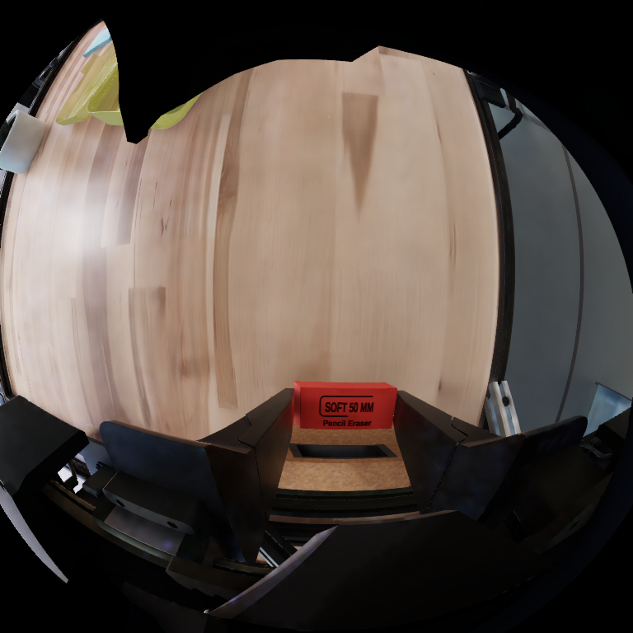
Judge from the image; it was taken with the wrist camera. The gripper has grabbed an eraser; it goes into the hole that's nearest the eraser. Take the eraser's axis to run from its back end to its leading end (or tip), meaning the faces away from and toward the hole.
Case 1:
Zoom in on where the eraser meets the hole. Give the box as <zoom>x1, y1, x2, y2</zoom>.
<zoom>260, 340, 450, 530</zoom>
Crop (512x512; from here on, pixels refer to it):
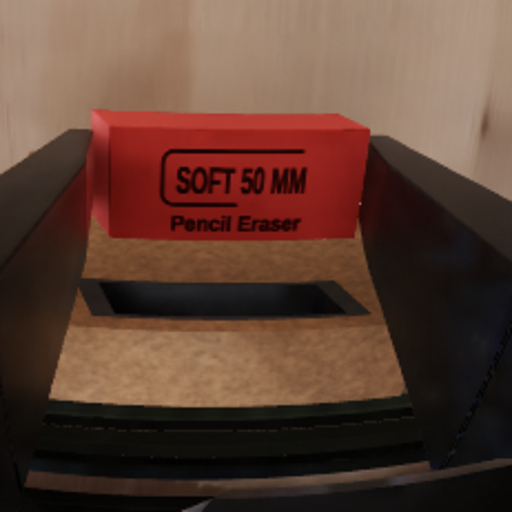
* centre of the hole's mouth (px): (220, 300)
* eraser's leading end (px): (221, 230)
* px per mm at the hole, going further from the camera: 3.0
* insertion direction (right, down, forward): [-0.03, 0.99, 0.11]
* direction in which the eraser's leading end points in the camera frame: [-0.03, 0.99, 0.13]

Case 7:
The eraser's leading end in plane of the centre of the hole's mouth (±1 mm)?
no
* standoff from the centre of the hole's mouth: 21 mm
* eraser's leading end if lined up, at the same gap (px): (228, 206)
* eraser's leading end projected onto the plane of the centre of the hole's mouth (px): (213, 327)

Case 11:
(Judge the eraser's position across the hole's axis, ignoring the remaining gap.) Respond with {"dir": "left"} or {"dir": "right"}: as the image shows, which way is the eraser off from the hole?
{"dir": "left"}

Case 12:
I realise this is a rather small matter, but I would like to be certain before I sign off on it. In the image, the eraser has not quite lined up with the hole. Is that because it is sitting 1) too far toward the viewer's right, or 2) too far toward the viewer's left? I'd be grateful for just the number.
2

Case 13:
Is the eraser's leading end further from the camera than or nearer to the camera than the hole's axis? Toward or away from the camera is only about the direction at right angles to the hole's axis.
nearer

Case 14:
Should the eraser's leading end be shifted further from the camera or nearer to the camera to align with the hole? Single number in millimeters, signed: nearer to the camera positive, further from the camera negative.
-9
